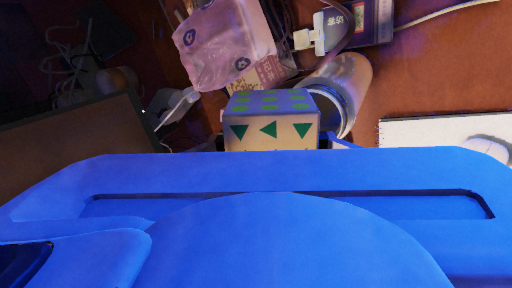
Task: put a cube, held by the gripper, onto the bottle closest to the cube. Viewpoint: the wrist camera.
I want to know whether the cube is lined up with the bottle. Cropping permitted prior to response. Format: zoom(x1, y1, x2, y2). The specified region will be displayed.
zoom(180, 40, 360, 220)
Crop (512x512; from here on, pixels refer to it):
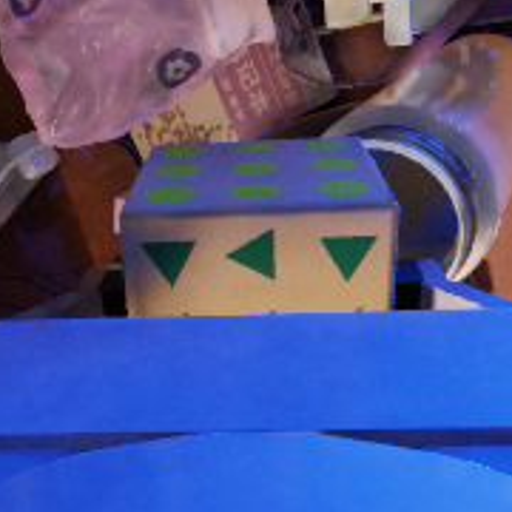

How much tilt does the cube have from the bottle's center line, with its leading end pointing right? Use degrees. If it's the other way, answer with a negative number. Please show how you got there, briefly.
Leading end at (257, 237)
30 mm back along its center line: (258, 280)
If it were straight, that would be at (209, 279)
The difference has a component of 45.4 px right
At about 3.61 px/mm, that's 45.4 / 3.61 = 12.6 mm
Its back end leans asin(12.6 / 30) = 25° that way, so its leading end points left
=> -25

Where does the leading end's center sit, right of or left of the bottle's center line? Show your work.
Leading end at (257, 237), bottle at (372, 230)
Gap along the axis ≈ 22.1 mm
Pushed straight on, it lands at (286, 212)
Its miss has a component of 87.6 px left
Scale that way ≈ 3.14 px/mm
Offset = 87.6 / 3.14 = 27.9 mm
=> left

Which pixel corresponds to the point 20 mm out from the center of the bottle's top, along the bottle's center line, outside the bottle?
(352, 256)

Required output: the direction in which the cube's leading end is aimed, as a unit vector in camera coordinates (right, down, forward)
[0.05, -0.44, 0.90]

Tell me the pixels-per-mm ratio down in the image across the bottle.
3.1

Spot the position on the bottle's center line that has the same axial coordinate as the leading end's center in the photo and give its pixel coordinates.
(349, 259)
